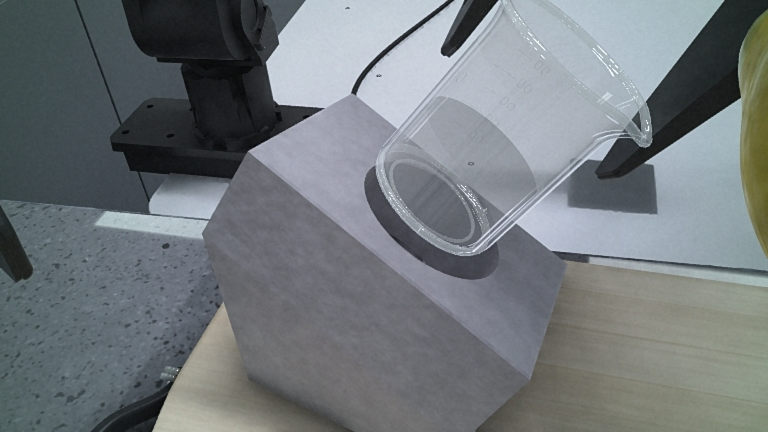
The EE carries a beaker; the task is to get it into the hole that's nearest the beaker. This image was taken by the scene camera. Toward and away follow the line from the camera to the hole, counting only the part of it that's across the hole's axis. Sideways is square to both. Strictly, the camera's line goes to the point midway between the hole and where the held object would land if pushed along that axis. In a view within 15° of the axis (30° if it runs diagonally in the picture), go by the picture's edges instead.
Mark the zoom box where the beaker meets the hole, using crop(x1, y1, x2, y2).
crop(310, 0, 700, 390)
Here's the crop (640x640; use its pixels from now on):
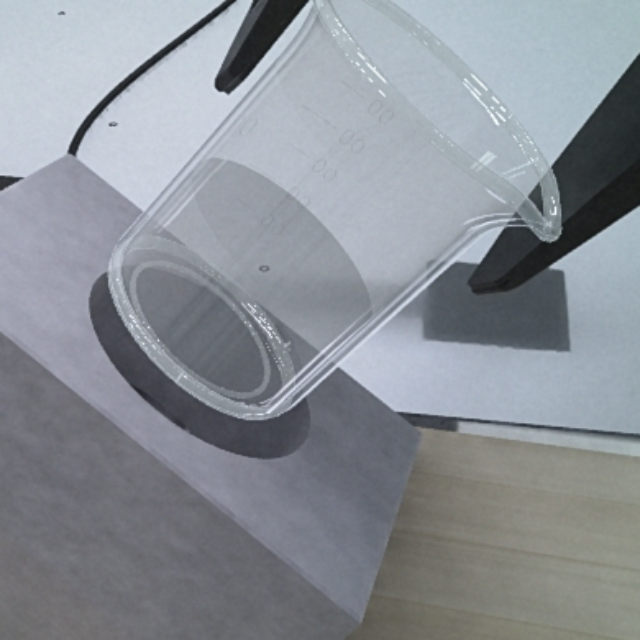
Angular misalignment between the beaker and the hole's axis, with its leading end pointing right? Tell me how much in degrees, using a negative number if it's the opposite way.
-6
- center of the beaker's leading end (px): (198, 330)
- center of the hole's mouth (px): (202, 356)
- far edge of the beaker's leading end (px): (229, 292)
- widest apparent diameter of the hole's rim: 264 px
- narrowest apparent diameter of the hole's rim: 128 px
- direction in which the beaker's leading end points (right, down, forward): [-0.59, 0.62, 0.52]
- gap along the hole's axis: 3.4 mm
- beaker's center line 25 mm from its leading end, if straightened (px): (279, 227)
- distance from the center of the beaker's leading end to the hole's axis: 3.5 mm
